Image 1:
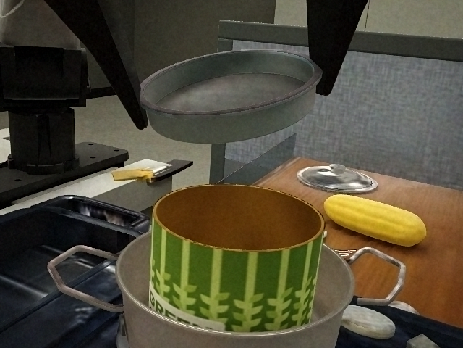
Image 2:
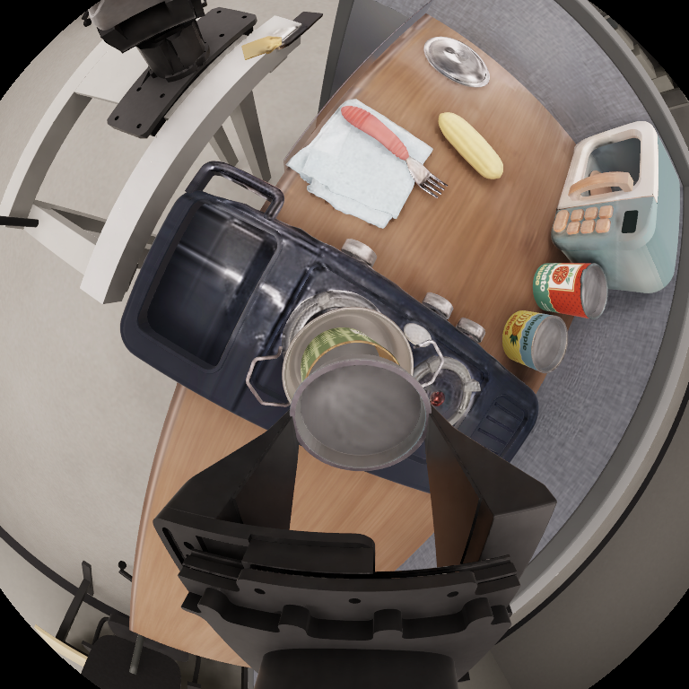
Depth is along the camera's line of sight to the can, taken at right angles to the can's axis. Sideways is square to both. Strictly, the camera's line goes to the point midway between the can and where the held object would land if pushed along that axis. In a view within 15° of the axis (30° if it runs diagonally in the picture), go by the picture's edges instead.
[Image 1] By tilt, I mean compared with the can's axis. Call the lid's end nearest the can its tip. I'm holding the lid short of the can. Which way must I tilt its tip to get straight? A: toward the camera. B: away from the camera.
A
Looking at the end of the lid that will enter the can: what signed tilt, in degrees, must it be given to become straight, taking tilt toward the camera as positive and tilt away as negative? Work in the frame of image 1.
13°
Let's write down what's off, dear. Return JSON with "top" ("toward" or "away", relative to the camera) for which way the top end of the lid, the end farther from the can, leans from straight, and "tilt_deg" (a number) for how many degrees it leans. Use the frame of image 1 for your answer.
{"top": "toward", "tilt_deg": 13}
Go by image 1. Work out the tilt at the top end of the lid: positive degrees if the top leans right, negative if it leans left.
-11°
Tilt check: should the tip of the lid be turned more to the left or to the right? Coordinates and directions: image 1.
left
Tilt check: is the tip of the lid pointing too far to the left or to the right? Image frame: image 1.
right
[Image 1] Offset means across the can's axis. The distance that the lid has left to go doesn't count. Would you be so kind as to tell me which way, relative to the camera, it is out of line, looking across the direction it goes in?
Away from the camera
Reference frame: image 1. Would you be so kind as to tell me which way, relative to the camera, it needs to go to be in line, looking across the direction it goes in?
Toward the camera
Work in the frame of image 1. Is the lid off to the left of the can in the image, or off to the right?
It's off to the left.
